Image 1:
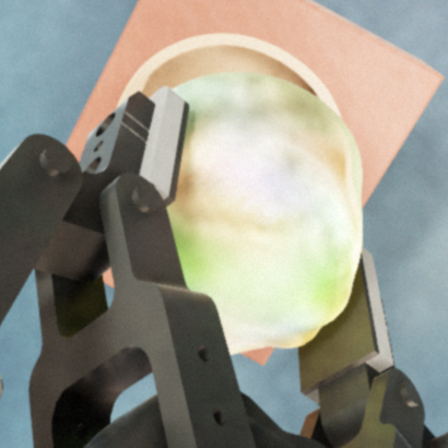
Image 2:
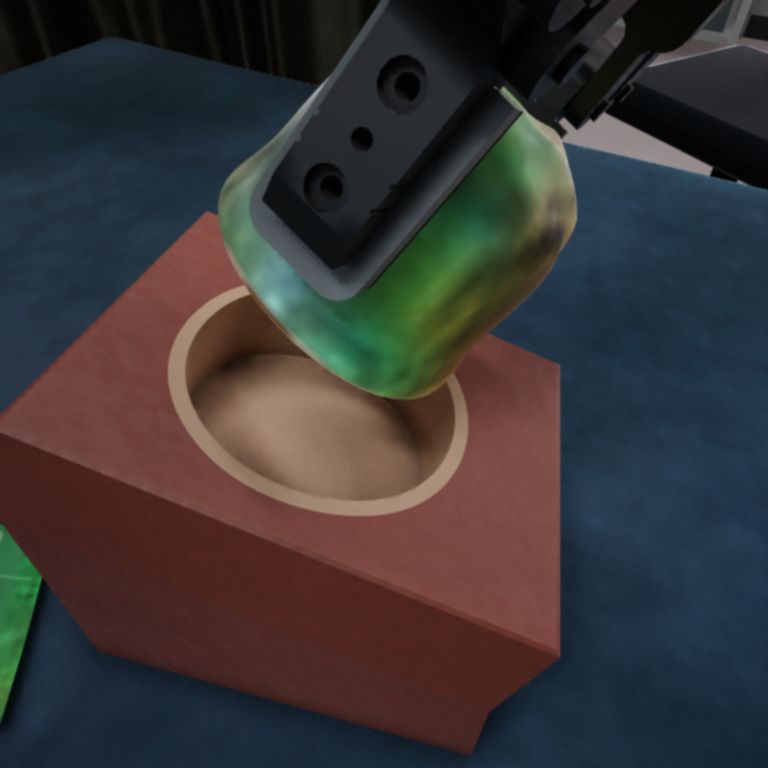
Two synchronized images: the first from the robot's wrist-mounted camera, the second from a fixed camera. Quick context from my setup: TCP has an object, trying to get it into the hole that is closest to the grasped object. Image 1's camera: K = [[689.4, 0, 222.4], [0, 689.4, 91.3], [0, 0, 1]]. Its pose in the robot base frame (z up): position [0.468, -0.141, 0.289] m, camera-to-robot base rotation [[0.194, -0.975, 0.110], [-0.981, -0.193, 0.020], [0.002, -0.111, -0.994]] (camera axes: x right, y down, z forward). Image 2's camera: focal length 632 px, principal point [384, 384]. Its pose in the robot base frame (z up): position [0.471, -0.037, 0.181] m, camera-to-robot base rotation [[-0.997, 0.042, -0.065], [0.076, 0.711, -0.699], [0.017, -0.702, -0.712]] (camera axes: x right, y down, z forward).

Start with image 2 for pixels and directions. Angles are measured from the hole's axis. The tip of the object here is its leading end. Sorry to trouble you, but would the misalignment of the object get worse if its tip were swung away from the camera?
No
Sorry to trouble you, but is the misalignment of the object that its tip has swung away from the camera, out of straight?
No
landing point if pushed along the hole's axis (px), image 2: [309, 360]
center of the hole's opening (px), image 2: [328, 380]
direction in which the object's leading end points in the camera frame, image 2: [-0.67, 0.58, 0.46]
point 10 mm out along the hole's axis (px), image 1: [224, 158]
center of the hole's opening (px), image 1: [226, 148]
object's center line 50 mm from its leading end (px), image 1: [228, 310]
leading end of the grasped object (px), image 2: [336, 287]
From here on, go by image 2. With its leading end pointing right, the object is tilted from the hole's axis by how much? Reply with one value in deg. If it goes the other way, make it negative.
-22
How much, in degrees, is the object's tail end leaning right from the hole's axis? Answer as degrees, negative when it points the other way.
22
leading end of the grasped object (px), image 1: [244, 159]
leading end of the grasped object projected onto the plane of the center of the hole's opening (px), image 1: [246, 137]
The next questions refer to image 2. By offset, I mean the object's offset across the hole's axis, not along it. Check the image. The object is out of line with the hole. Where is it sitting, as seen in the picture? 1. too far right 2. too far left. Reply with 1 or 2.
2
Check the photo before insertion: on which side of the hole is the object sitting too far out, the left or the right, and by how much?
The left, 5.9 mm
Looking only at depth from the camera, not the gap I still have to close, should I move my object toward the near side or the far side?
Toward the near side.
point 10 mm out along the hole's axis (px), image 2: [341, 350]
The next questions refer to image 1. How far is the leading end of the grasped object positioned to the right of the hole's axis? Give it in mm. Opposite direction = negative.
5.7
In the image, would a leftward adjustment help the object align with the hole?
Yes
